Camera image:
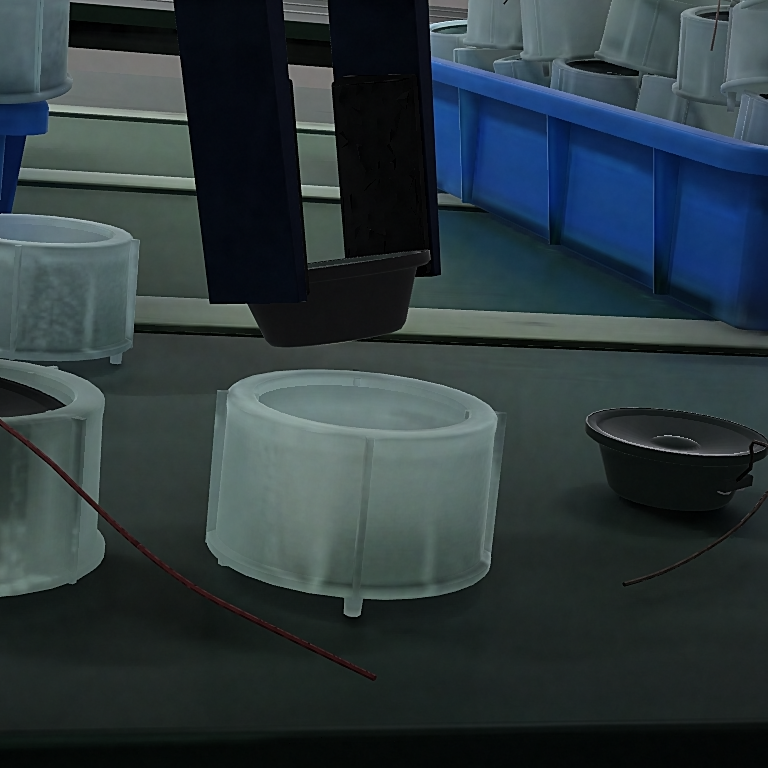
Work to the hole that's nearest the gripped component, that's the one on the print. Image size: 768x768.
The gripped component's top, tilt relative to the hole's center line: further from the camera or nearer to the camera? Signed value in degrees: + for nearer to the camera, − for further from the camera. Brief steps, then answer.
Leading end at [337, 341]
10 mm back along its center line: [331, 301]
If it were straight, that would be at [340, 301]
The difference has a component of 1.0 px further from the camera
At about 0.75 px/mm, that's 1.0 / 0.75 = 1.3 mm
Its top leans asin(1.3 / 10) = 7° that way, so its leading end points nearer to the camera
Final answer: -7
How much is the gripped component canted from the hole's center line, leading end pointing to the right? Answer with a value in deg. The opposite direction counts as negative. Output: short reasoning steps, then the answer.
Leading end at [337, 341]
10 mm back along its center line: [331, 301]
If it were straight, that would be at [340, 301]
The difference has a component of 9.0 px to the left
At about 4.04 px/mm, that's 9.0 / 4.04 = 2.2 mm
Its top leans asin(2.2 / 10) = 13° that way, so its leading end points to the right
Final answer: 13
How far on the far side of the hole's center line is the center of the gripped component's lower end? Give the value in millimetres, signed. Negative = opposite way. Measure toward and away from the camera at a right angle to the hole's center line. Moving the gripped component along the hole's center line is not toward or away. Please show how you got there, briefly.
Leading end at [337, 341], hole at [362, 400]
Gap along the axis ≈ 6.0 mm
Pushed straight in, it lands at [334, 364]
Its miss has a component of 33.1 px further from the camera
Scale that way ≈ 0.94 px/mm
Offset = 33.1 / 0.94 = 35.2 mm
Final answer: 35.2
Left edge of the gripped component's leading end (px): [270, 350]
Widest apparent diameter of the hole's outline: 213 px
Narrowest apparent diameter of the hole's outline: 50 px
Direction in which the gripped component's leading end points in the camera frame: [0.13, 0.99, 0.10]
